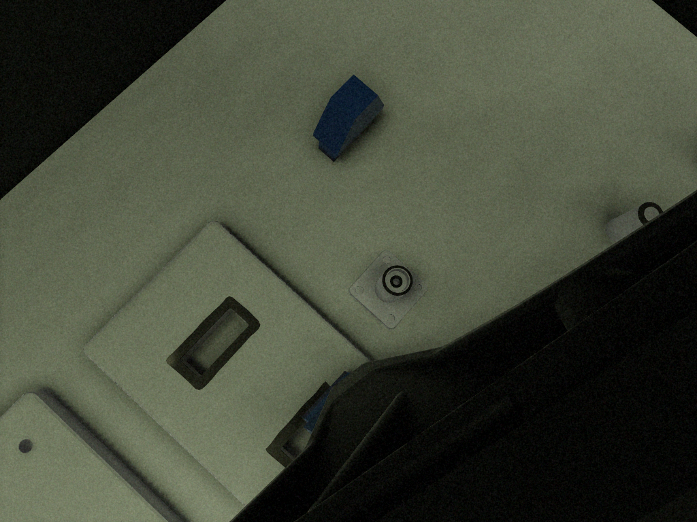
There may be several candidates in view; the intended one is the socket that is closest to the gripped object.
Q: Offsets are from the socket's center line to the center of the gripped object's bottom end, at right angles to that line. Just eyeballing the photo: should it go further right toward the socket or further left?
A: It should go further left.
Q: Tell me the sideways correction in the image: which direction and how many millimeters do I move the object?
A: Left, 4.0 mm
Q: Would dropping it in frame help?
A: Yes
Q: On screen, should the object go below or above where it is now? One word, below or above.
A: below
